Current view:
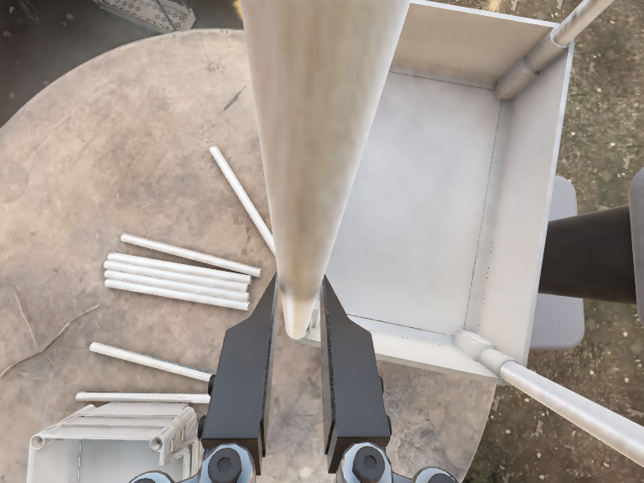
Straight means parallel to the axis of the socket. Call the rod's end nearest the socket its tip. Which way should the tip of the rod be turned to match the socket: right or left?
Right
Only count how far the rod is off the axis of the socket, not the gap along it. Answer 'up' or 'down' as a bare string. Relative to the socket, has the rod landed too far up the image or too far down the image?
up
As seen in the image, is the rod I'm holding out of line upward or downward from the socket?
upward
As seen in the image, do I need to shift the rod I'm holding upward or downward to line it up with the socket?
downward
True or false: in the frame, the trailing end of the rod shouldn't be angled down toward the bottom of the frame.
False
